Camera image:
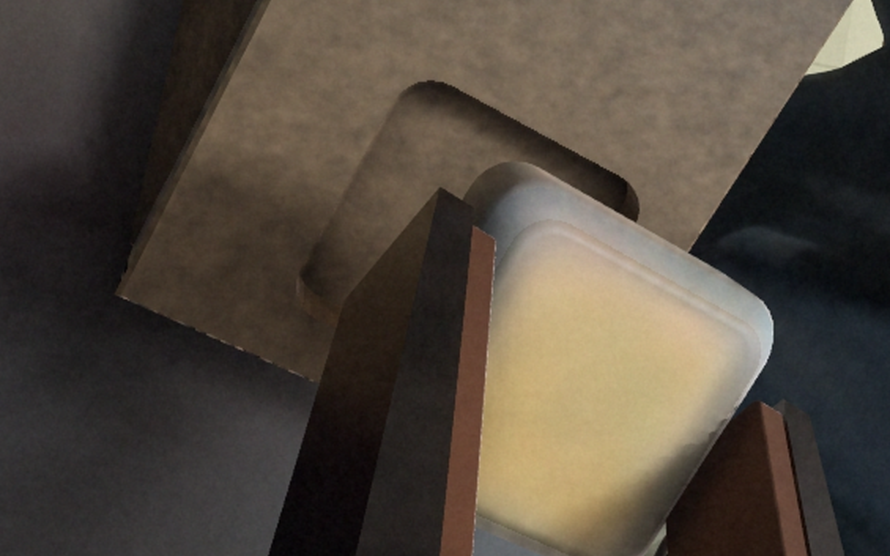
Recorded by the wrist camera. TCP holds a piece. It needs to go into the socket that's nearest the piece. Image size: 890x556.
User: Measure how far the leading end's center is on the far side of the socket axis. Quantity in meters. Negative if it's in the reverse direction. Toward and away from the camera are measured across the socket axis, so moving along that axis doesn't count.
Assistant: -0.0002

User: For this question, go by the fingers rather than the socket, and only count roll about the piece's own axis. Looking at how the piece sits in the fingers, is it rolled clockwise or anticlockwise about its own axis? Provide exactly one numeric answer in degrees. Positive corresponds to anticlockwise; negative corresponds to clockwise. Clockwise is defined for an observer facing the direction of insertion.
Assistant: +2.6

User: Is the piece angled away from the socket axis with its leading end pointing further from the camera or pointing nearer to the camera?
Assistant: Further

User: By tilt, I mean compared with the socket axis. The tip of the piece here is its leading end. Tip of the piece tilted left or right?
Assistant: Left

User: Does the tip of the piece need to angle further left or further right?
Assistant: Further right

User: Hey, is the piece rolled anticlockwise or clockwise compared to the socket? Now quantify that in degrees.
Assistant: Clockwise, 2.2 degrees

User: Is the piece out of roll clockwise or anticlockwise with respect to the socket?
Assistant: Clockwise

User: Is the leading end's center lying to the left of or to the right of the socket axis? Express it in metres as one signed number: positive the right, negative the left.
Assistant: +0.0053

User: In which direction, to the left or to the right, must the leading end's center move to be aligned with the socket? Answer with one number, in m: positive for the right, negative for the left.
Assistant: -0.0053

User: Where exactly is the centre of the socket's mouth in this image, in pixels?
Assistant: (469, 249)

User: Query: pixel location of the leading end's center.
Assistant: (547, 358)

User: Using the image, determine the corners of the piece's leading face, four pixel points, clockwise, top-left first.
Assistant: (494, 139), (756, 292), (594, 551), (325, 429)

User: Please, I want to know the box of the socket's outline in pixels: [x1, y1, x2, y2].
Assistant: [281, 63, 654, 411]

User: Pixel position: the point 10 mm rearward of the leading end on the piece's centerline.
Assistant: (573, 392)

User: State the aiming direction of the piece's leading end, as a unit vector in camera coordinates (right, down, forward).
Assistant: [-0.27, -0.31, 0.91]

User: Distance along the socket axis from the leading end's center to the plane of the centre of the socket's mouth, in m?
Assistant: 0.0359 m

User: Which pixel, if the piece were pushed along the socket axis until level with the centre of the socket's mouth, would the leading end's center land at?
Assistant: (508, 236)
